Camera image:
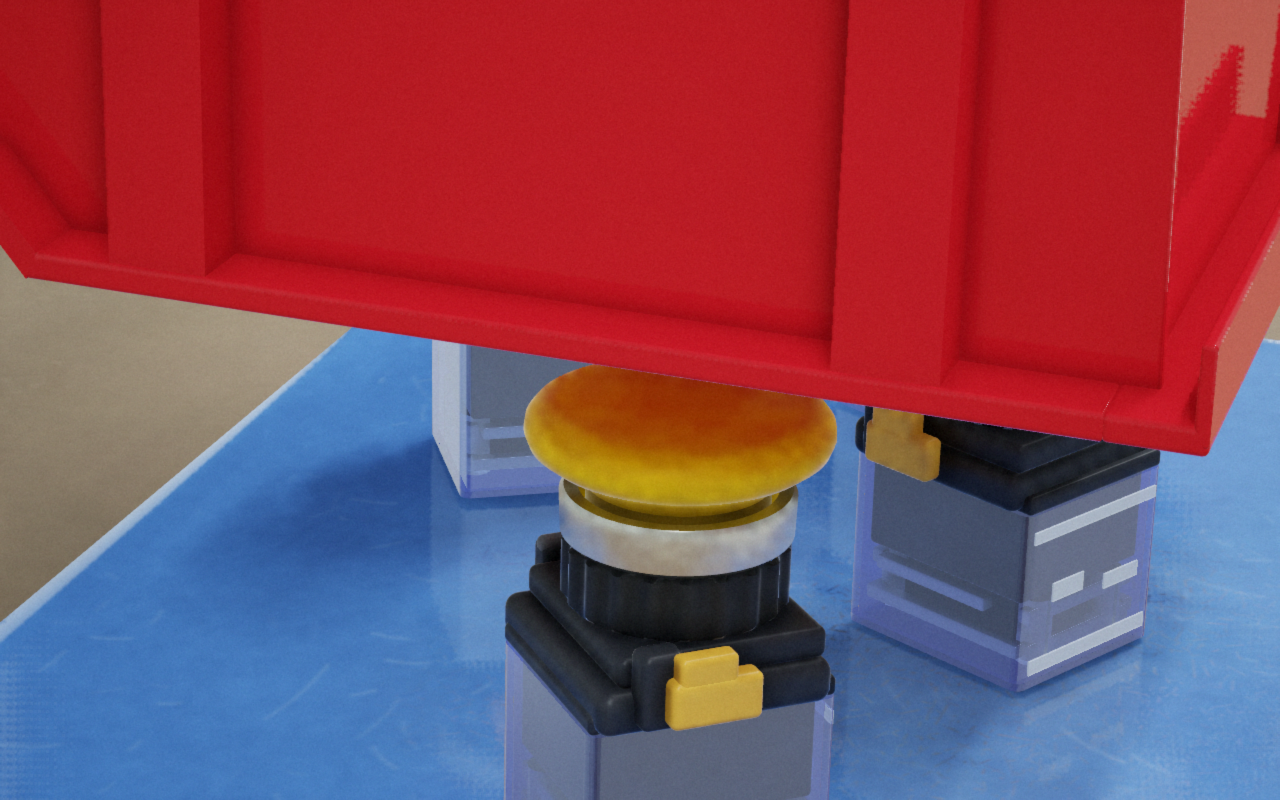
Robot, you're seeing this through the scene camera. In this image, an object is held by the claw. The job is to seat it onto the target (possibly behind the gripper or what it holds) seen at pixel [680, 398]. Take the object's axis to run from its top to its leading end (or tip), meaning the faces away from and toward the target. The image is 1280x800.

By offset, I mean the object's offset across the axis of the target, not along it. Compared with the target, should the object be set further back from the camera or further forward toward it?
Further forward

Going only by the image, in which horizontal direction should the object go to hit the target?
Leftward
